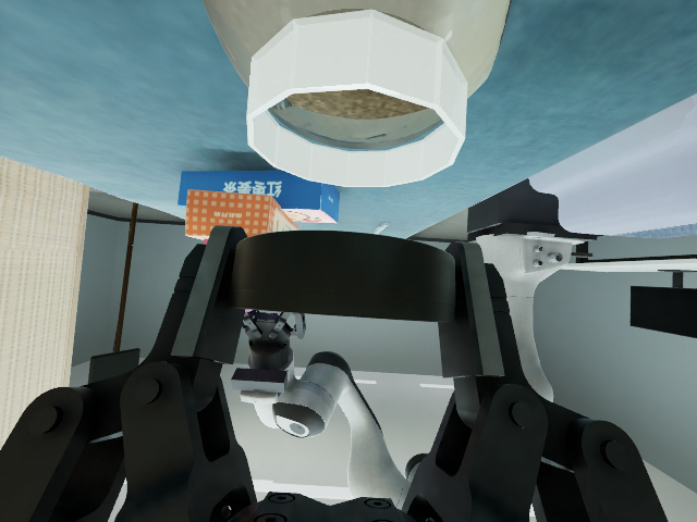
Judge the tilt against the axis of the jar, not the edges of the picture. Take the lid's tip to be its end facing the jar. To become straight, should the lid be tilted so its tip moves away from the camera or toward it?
It should be tilted so its tip moves toward the camera.

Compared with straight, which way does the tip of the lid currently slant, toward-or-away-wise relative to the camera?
Away from the camera

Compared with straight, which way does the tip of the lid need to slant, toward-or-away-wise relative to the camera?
Toward the camera

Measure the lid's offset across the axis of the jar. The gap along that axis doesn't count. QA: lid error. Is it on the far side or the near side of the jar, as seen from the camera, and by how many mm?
Far side, 11 mm
